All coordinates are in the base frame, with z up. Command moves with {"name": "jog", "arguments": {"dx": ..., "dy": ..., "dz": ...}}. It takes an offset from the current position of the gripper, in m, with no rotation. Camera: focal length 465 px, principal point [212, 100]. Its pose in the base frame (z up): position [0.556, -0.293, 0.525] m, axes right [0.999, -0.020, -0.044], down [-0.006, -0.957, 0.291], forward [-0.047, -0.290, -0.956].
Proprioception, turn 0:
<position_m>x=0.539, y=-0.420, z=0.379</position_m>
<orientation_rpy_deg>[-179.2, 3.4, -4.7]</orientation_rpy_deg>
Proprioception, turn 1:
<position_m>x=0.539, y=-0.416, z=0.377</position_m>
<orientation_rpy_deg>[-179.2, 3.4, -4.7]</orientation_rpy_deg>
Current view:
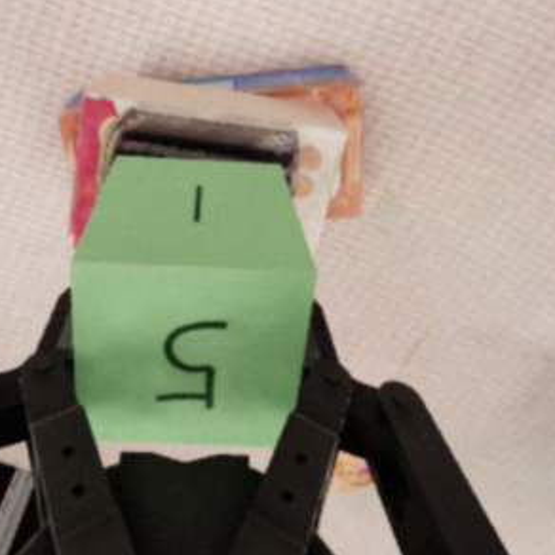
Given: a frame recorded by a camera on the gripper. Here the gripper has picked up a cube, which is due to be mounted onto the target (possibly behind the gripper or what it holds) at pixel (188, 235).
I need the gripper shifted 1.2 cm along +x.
{"name": "jog", "arguments": {"dx": 0.012, "dy": 0.000, "dz": 0.000}}
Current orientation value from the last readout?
[-179.2, 3.4, -4.7]
